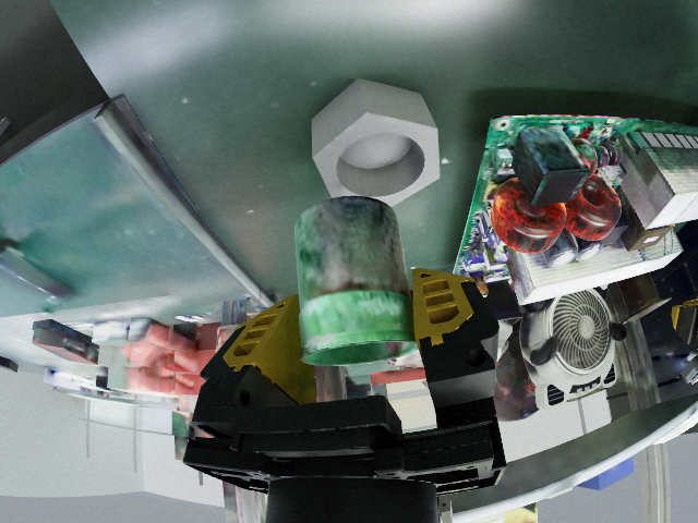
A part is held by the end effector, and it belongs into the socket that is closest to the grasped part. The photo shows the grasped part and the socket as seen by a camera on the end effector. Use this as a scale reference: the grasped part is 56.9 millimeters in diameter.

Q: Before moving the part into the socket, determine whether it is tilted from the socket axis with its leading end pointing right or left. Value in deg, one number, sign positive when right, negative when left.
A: 0
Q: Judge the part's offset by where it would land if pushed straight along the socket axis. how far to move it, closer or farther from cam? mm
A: farther, 6.2 mm
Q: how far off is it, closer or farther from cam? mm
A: closer, 6.2 mm
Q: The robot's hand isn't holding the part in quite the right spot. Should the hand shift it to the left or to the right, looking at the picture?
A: It should shift it to the right.
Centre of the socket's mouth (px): (381, 167)
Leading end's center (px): (346, 226)
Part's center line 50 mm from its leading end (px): (356, 313)
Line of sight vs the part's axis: 57°
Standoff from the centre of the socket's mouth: 47.0 mm
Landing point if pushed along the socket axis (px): (339, 167)
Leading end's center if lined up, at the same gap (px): (393, 225)
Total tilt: 2°
